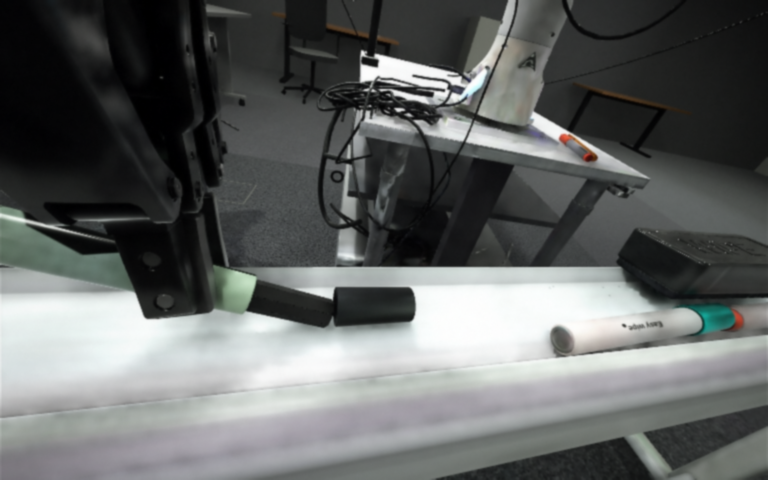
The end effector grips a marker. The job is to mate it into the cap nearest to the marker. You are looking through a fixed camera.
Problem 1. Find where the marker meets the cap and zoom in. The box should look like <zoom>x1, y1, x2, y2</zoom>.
<zoom>220, 230, 360, 370</zoom>
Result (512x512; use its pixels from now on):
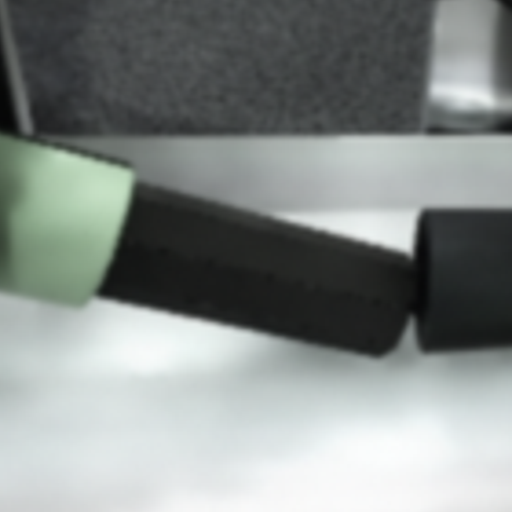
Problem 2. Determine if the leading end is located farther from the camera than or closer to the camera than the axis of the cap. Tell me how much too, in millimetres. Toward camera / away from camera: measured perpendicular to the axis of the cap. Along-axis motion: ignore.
Can't tell exactly from this view: probably between 4.0 mm closer and 12.0 mm farther. A closer look or another angle would help.
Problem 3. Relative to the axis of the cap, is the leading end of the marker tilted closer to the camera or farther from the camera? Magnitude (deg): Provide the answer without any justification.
farther, 16.1°
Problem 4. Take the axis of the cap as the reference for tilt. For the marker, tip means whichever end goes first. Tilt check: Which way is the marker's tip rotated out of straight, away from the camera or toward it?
The tip is rotated 16.1° away from the camera.
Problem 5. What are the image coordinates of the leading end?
(394, 305)
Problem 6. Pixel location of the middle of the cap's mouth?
(420, 280)
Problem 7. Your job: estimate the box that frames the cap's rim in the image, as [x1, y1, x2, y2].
[413, 222, 428, 339]
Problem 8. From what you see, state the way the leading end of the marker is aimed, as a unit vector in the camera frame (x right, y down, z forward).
[0.83, 0.33, 0.46]
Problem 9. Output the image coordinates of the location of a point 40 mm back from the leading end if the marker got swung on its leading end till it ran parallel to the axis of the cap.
(61, 318)
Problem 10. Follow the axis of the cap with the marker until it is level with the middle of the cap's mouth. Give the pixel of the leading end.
(419, 304)
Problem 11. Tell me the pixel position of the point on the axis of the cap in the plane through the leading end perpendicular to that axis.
(395, 281)
